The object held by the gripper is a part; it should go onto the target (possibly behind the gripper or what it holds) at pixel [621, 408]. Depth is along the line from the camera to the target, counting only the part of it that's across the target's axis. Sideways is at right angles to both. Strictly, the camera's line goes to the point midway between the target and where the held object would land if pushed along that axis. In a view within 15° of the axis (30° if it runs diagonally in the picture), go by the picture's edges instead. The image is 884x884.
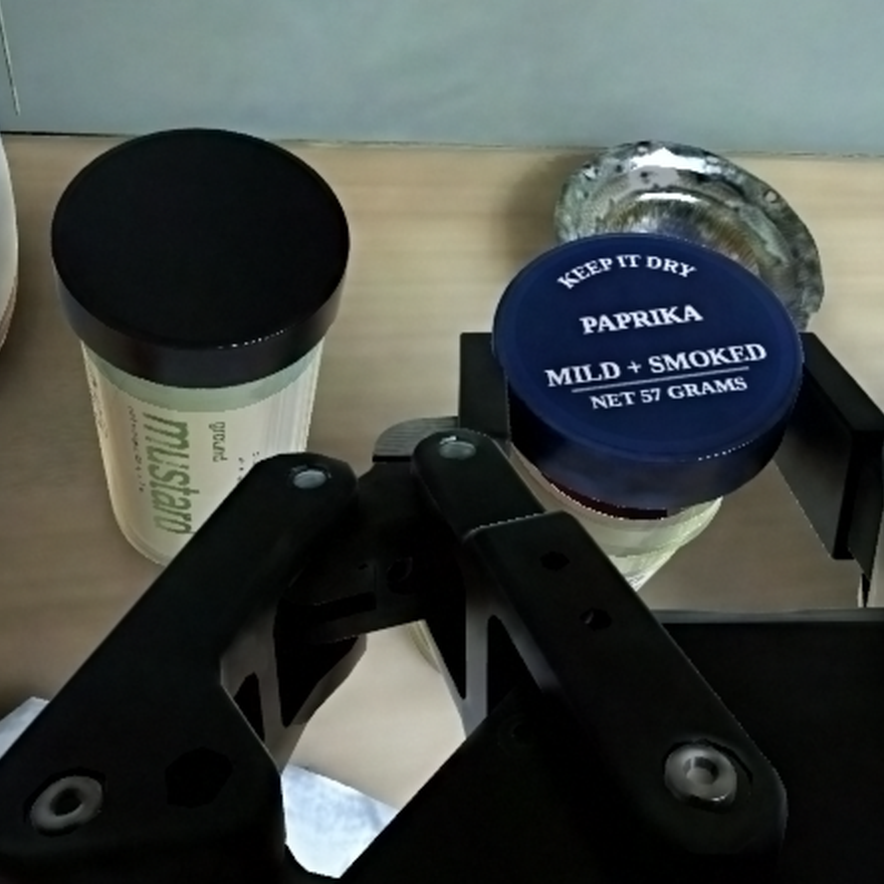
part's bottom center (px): (636, 382)
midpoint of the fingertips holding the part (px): (630, 375)
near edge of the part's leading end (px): (565, 488)
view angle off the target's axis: 37°
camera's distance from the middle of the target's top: 17.3 cm
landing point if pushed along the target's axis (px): (621, 404)

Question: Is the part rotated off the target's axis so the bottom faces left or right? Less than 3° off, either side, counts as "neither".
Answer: right

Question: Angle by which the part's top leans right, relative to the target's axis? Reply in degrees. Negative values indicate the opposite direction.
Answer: -14

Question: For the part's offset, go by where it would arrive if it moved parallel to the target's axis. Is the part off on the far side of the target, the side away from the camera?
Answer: Yes
